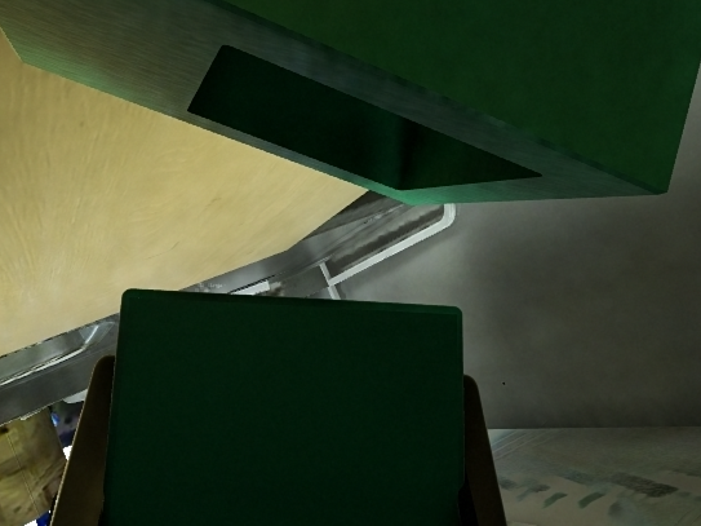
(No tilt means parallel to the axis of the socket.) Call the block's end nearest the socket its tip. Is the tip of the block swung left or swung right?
It's swung left.
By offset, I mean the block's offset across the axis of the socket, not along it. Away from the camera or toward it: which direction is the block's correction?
Toward the camera.
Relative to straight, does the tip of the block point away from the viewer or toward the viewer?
away
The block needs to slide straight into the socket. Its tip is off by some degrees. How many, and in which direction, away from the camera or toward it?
7 degrees, away from the camera.
